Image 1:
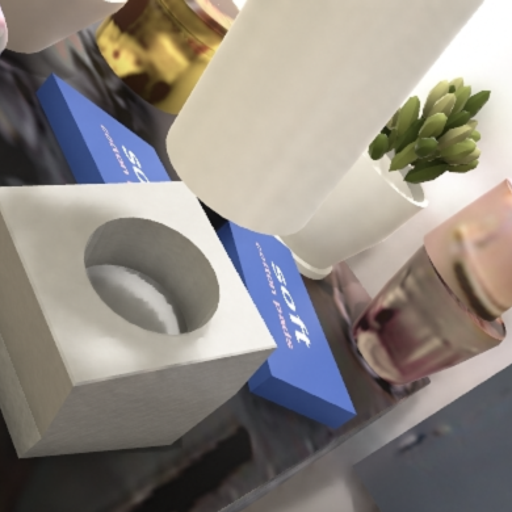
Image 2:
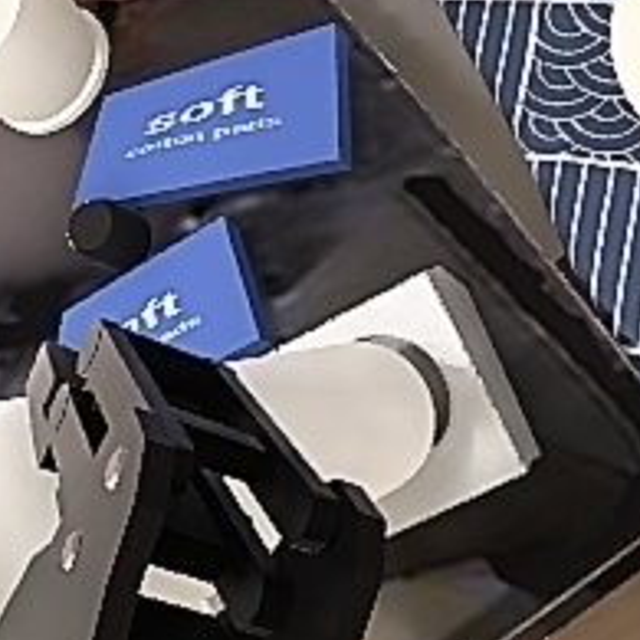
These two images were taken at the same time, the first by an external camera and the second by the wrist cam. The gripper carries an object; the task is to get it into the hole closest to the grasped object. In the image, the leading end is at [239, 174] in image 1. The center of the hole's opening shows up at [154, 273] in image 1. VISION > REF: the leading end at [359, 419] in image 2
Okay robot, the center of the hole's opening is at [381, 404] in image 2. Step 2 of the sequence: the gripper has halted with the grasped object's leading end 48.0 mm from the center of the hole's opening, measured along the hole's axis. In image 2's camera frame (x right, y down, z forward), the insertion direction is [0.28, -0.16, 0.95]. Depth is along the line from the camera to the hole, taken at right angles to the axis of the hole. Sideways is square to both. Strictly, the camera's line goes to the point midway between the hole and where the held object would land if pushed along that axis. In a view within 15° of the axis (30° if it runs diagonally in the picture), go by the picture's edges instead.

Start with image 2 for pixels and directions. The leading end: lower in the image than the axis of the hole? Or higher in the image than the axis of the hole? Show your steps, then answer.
Leading end at [359, 419], hole at [381, 404]
Gap along the axis ≈ 48.0 mm
Pushed straight in, it lands at [393, 391]
Its miss has a component of 12.9 px toward the top of the picture
Scale that way ≈ 3.2 px/mm
Offset = 12.9 / 3.2 = 4.0 mm
Final answer: Higher

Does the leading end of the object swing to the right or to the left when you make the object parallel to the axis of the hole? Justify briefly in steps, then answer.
Leading end at [359, 419]
50 mm back along its center line: [293, 443]
If it were straight, that would be at [313, 457]
The difference has a component of 20.1 px to the left
At about 4.17 px/mm, that's 20.1 / 4.17 = 4.8 mm
Its rear end leans asin(4.8 / 50) = 6° that way, so its leading end points to the right
Final answer: Left

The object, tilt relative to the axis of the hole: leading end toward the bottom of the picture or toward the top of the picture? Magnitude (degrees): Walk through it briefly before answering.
Leading end at [359, 419]
50 mm back along its center line: [293, 443]
If it were straight, that would be at [313, 457]
The difference has a component of 12.6 px toward the top of the picture
At about 4.22 px/mm, that's 12.6 / 4.22 = 3.0 mm
Its rear end leans asin(3.0 / 50) = 3° that way, so its leading end points toward the bottom of the picture
Final answer: Down, 3 degrees

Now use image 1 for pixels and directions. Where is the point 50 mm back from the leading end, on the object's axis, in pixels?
[355, 8]

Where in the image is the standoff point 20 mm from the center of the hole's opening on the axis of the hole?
[181, 230]

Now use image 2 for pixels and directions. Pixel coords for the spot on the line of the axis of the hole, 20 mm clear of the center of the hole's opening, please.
[368, 415]

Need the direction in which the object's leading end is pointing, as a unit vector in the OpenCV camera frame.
[0.37, -0.10, 0.92]

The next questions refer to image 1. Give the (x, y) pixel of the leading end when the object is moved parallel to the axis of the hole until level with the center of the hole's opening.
[166, 286]
